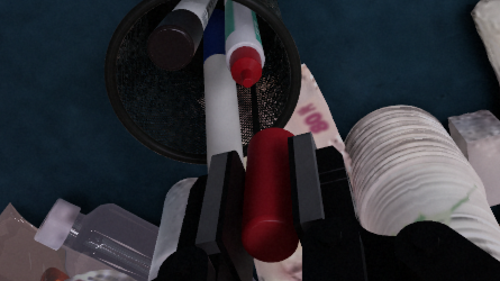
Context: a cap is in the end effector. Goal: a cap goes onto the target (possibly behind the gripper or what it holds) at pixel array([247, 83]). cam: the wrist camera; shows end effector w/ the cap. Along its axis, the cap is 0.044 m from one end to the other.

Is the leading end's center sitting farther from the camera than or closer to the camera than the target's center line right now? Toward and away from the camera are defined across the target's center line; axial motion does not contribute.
Farther

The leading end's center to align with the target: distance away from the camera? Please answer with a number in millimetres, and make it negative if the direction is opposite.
-8.8

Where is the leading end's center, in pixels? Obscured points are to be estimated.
x=274, y=151

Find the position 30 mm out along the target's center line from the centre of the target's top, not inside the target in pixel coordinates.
x=248, y=121

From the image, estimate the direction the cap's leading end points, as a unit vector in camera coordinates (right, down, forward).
[0.09, -0.39, 0.92]

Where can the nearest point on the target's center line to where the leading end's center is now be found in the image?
x=248, y=129

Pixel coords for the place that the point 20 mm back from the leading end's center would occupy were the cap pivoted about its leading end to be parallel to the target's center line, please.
x=278, y=188

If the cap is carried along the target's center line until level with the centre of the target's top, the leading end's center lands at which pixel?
x=269, y=102
